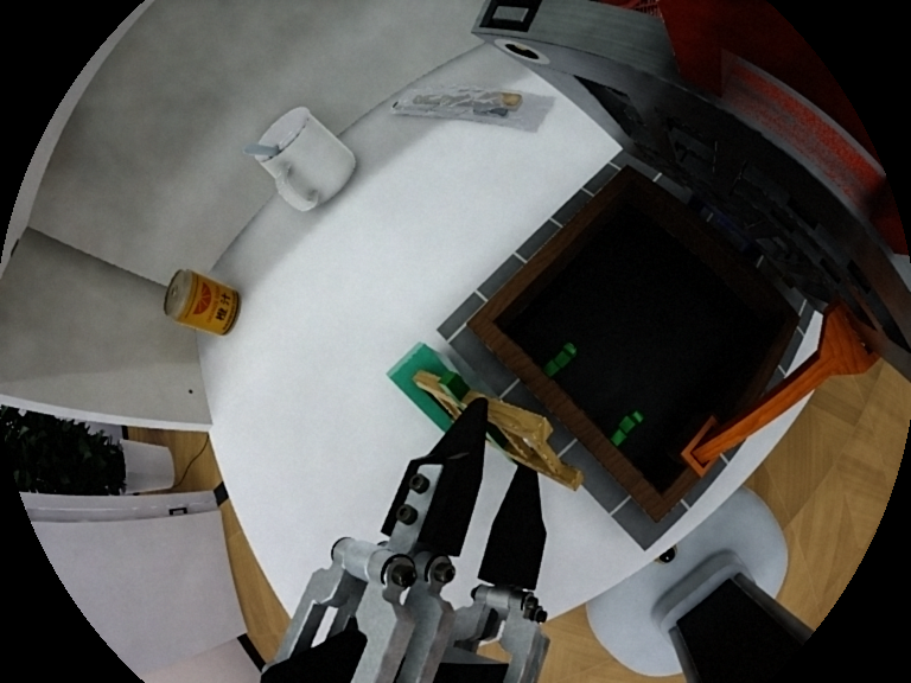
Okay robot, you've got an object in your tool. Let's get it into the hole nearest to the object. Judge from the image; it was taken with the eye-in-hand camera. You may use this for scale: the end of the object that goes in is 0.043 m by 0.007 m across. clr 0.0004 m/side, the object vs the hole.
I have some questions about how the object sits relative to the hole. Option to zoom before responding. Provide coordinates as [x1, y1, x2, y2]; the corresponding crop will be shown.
[380, 290, 640, 550]
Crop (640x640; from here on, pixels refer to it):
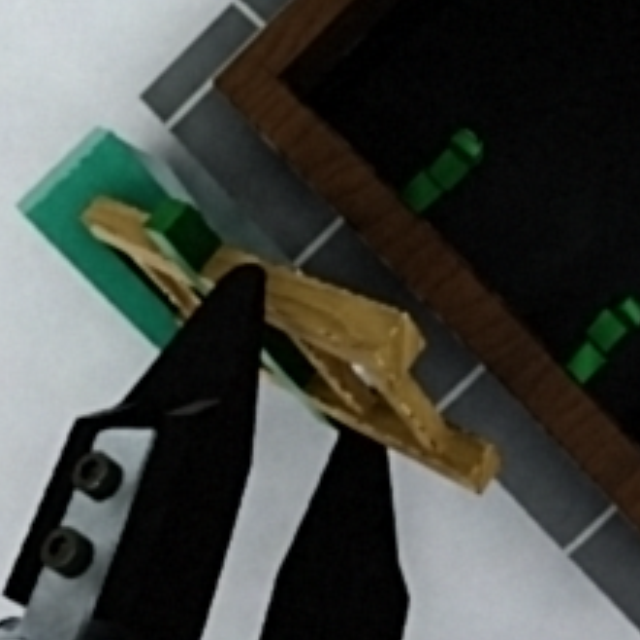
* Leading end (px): (146, 268)
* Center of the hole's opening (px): (151, 267)
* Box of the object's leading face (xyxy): [77, 193, 206, 334]
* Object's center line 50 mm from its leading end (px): (279, 336)
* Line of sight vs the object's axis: 32 deg
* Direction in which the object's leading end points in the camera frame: [-0.52, -0.09, 0.85]
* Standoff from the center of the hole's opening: 5.1 mm
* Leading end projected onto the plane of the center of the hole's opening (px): (139, 263)

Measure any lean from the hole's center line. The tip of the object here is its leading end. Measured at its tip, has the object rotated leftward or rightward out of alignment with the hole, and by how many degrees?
Leftward, 11°

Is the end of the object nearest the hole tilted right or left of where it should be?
left

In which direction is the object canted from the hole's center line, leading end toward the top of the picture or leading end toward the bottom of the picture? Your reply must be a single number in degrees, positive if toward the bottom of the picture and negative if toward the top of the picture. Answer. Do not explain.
-2

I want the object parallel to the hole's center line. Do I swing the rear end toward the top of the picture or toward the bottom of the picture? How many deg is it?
Up, 2 deg

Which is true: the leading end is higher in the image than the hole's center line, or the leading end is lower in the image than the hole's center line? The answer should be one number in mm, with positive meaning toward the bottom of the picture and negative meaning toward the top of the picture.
-1.4

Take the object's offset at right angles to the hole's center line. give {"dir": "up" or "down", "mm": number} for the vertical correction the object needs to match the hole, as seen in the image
{"dir": "down", "mm": 1.4}

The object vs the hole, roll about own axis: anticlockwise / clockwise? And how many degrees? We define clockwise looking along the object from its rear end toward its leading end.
0 deg
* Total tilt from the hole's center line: 11 deg
